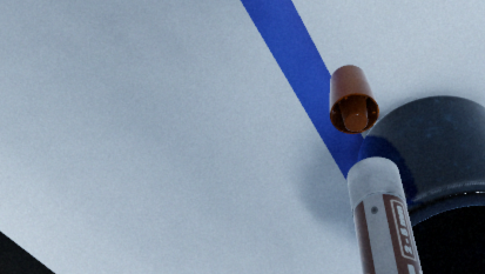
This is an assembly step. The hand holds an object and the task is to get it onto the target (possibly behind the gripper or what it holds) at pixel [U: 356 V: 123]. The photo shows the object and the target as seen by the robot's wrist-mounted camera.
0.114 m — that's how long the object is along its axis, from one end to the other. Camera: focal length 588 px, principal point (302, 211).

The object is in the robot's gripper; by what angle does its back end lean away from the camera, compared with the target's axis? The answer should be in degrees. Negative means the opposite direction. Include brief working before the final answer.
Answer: If it were straight, the object would be seen about 43° from end-on
It's seen about 45° from end-on
Its back end leans 45 - 43 = 2° farther from the camera, so its leading end points closer to the camera
=> +2

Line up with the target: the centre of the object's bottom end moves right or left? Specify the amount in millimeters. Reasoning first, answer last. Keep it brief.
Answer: Leading end at (372, 175), target at (356, 123)
Gap along the axis ≈ 25.4 mm
Pushed straight on, it lands at (363, 130)
Its miss has a component of 6.0 px right
Scale that way ≈ 2.71 px/mm
Offset = 6.0 / 2.71 = 2.2 mm
=> Left, 2.2 mm

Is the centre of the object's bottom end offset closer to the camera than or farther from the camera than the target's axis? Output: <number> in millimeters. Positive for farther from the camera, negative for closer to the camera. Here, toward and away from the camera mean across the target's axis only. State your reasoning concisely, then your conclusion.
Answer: Leading end at (372, 175), target at (356, 123)
Gap along the axis ≈ 25.4 mm
Pushed straight on, it lands at (363, 130)
Its miss has a component of 8.4 px farther from the camera
Scale that way ≈ 2.14 px/mm
Offset = 8.4 / 2.14 = 3.9 mm
=> +3.9
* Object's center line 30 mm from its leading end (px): (386, 243)
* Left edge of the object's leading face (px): (347, 180)
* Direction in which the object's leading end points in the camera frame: [-0.06, -0.74, 0.67]
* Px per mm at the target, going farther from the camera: 2.2
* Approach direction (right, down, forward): [-0.05, -0.71, 0.70]
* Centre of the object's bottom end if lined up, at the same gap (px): (364, 168)
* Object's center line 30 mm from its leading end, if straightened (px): (385, 240)
